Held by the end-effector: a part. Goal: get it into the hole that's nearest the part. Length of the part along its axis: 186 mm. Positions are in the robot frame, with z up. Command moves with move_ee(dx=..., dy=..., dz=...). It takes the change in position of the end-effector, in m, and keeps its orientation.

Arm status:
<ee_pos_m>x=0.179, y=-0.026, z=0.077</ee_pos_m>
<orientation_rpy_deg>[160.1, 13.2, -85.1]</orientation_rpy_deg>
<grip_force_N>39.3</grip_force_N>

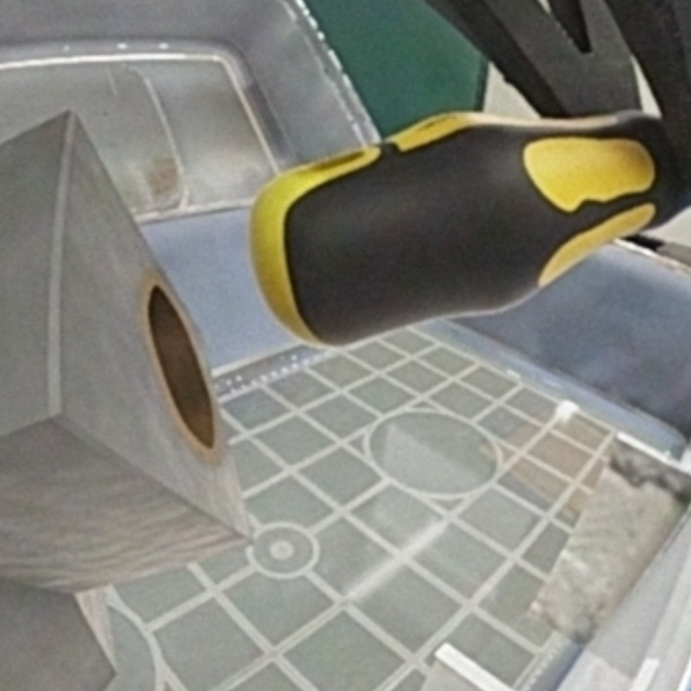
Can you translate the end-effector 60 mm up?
move_ee(dx=0.000, dy=0.000, dz=0.060)
